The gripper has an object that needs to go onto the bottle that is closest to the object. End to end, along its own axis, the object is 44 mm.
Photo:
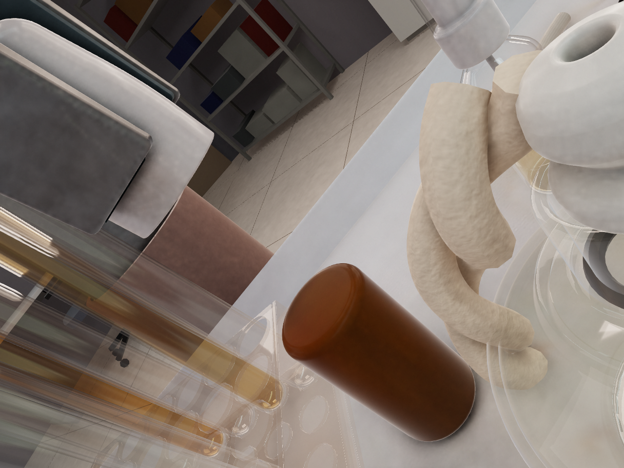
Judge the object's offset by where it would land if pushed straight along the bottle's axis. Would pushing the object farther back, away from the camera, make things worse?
No
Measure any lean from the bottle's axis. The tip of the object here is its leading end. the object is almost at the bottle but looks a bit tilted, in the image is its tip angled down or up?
its tip is angled up.
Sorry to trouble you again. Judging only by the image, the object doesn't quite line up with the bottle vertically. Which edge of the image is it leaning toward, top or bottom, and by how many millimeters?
Top, 3.3 mm
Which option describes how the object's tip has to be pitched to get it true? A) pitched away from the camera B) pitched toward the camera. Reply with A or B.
A
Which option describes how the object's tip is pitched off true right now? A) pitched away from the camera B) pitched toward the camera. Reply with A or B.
B
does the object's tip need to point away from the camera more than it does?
yes
